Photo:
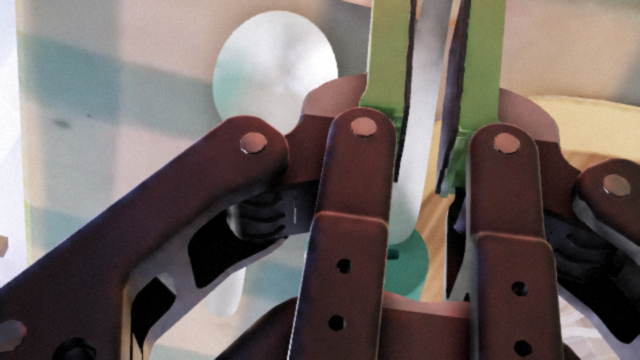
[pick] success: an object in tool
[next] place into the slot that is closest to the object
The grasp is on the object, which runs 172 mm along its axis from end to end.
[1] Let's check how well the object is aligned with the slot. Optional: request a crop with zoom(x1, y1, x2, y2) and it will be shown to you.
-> zoom(310, 120, 490, 300)
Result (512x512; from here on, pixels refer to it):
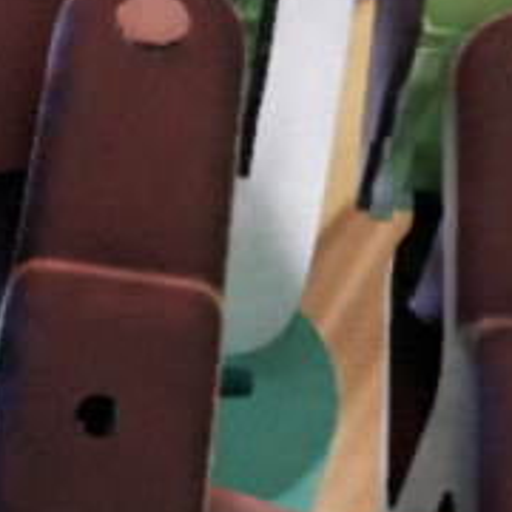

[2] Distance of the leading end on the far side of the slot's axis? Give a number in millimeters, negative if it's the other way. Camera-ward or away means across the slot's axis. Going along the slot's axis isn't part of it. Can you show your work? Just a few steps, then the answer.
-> Leading end at (215, 350), slot at (164, 376)
Gap along the axis ≈ 1.1 mm
Pushed straight in, it lands at (214, 357)
Its miss has a component of 28.9 px away from the camera
Scale that way ≈ 7.09 px/mm
Offset = 28.9 / 7.09 = 4.1 mm
Answer: 4.1

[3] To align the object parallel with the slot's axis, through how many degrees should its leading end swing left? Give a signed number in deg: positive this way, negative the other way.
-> 0

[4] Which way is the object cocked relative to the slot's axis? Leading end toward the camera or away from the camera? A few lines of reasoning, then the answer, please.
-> Leading end at (215, 350)
50 mm back along its center line: (279, 40)
If it were straight, that would be at (285, 10)
The difference has a component of 29.2 px toward the camera
At about 7.19 px/mm, that's 29.2 / 7.19 = 4.1 mm
Its back end leans asin(4.1 / 50) = 5° that way, so its leading end points away from the camera
Answer: away

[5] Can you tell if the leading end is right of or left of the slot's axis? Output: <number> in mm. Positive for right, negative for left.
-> 5.0

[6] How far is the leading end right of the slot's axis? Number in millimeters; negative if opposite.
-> 5.0

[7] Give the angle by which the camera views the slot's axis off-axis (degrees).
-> 39

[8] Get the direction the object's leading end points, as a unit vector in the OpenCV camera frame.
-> [-0.05, 0.63, 0.77]

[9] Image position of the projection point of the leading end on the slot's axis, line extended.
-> (165, 370)
